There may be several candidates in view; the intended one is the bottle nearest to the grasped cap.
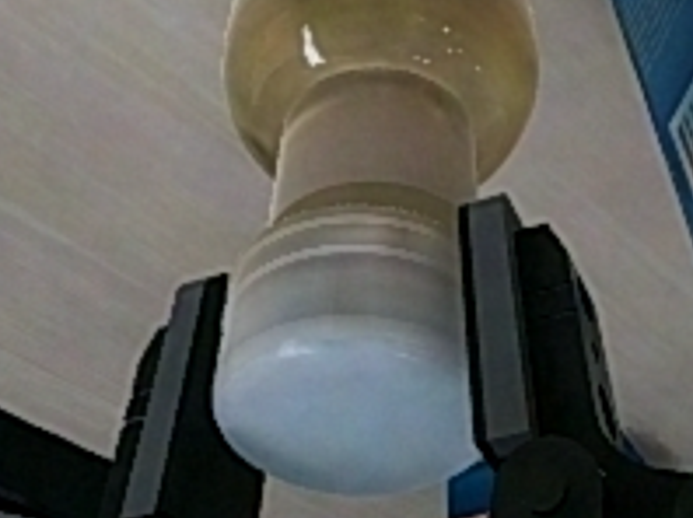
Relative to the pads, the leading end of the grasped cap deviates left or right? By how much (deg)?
Right, 1 degree
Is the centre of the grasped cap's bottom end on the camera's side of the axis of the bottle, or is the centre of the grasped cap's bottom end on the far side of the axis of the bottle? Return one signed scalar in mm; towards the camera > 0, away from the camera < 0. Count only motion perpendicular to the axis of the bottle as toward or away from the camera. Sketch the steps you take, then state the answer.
Leading end at (363, 296), bottle at (373, 255)
Gap along the axis ≈ 9.2 mm
Pushed straight on, it lands at (366, 247)
Its miss has a component of 7.8 px towards the camera
Scale that way ≈ 3.99 px/mm
Offset = 7.8 / 3.99 = 2.0 mm
Answer: +2.0
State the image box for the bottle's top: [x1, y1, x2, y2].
[265, 181, 482, 321]
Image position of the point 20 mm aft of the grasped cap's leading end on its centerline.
(356, 421)
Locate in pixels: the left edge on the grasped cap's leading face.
(229, 290)
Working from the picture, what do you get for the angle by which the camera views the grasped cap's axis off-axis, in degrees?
53 degrees
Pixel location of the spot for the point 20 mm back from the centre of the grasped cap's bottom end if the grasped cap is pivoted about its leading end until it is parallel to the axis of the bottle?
(358, 423)
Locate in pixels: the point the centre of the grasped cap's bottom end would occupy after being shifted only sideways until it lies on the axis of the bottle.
(372, 304)
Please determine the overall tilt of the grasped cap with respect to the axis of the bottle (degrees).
2 degrees
